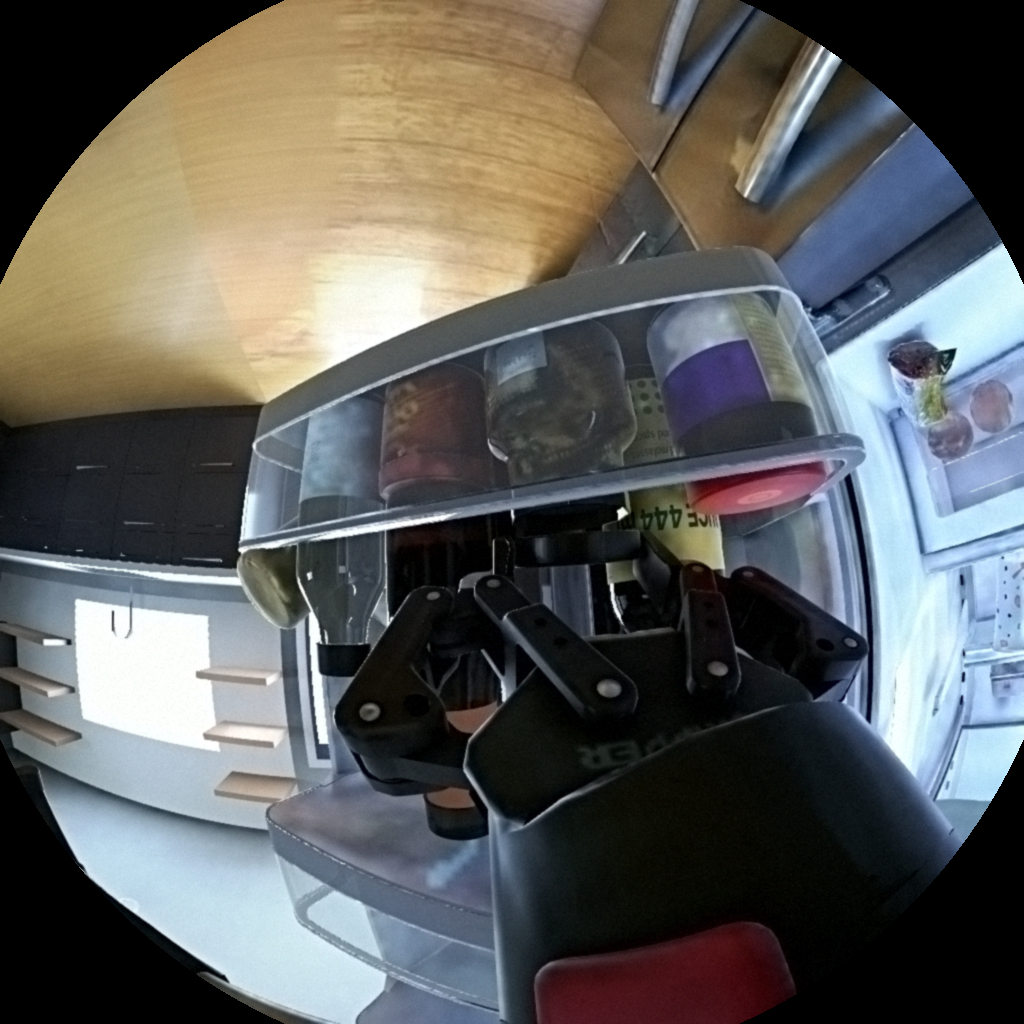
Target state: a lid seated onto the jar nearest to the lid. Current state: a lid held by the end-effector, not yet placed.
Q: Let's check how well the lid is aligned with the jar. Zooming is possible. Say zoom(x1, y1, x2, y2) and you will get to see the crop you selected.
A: zoom(510, 390, 730, 610)
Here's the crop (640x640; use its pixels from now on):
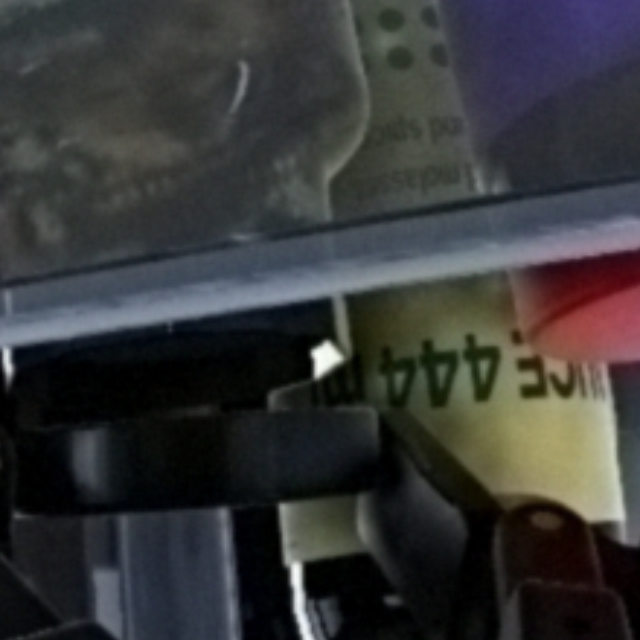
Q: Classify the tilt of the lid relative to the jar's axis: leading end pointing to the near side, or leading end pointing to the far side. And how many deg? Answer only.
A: 8° to the near side
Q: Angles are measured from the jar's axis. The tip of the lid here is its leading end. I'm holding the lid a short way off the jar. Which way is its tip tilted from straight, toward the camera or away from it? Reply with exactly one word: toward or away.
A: toward
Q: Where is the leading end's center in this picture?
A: (182, 425)
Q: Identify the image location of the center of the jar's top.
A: (178, 377)
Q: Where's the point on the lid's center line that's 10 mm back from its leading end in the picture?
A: (186, 491)
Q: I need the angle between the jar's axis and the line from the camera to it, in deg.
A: 78
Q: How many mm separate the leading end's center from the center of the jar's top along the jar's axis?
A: 7 mm
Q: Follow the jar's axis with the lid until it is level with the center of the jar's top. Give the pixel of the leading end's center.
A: (178, 381)
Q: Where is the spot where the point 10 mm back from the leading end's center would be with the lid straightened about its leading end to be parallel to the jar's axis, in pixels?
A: (187, 490)
